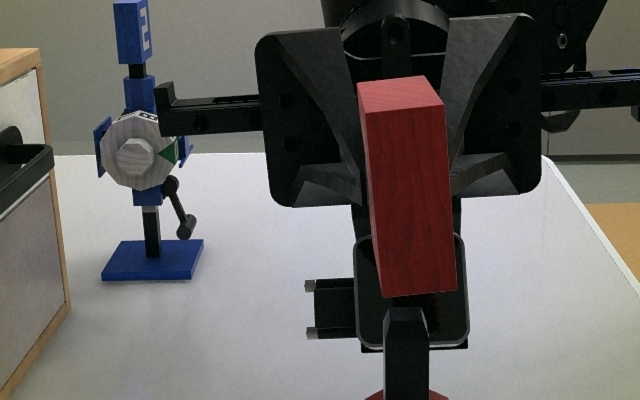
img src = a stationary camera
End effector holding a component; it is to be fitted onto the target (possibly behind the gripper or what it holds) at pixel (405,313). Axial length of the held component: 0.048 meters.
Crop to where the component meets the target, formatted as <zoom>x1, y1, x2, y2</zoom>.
<zoom>300, 110, 550, 360</zoom>
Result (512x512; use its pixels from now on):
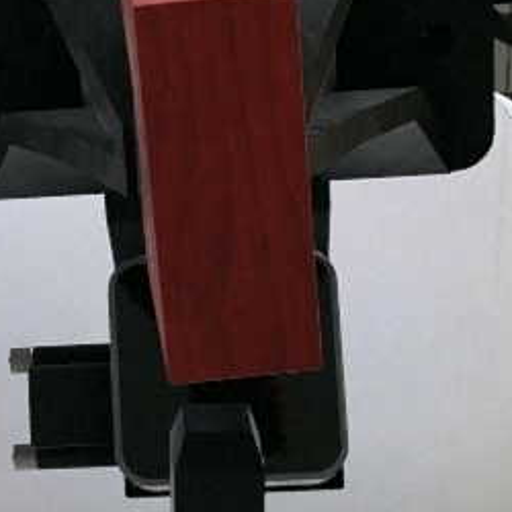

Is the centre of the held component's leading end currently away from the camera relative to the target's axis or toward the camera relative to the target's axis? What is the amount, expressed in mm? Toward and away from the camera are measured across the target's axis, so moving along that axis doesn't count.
5.3 mm away

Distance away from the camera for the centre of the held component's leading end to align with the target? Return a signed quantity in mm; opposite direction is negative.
-5.3

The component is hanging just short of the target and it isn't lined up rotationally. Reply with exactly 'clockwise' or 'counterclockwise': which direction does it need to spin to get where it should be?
clockwise

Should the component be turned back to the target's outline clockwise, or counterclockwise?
clockwise

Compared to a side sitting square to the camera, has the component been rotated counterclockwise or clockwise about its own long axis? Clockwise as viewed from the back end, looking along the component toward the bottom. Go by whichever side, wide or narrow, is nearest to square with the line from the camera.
counterclockwise

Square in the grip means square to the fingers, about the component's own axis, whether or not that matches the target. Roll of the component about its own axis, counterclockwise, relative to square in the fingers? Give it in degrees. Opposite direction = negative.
5

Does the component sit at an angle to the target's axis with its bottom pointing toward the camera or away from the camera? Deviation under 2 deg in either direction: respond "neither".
neither

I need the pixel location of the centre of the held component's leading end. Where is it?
[229, 318]

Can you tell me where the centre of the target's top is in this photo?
[215, 417]

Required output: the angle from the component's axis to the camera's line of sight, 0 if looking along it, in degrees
68

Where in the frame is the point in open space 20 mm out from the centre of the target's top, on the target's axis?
[215, 276]

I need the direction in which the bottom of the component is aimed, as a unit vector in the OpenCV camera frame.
[0.11, 0.95, 0.30]

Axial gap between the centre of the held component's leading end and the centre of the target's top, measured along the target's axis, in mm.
12.1 mm

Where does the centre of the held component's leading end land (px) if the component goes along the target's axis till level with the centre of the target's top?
[228, 400]
